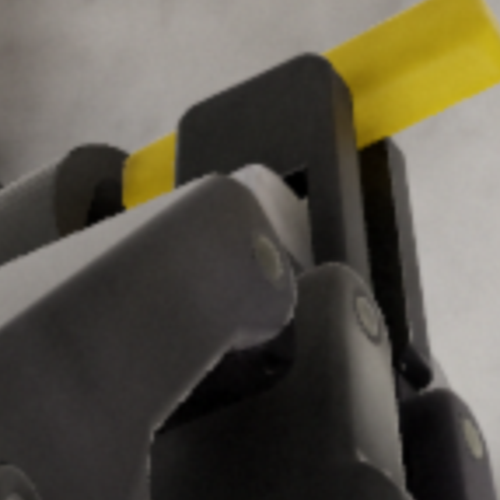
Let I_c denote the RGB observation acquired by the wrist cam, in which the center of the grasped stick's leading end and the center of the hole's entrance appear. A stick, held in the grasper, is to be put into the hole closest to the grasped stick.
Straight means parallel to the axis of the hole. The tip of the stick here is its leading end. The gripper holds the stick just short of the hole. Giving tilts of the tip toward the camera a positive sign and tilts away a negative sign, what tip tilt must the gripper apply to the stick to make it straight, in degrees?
-14°
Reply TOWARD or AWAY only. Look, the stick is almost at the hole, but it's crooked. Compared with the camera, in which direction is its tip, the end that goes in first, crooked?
TOWARD
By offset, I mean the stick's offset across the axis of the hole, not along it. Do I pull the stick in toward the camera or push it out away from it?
Pull it in toward the camera, 3 mm.
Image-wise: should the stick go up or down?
Down
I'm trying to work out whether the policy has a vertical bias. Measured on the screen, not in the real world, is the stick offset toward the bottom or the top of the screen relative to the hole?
Top
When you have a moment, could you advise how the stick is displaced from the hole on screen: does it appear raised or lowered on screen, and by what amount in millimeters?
Raised, 3 mm
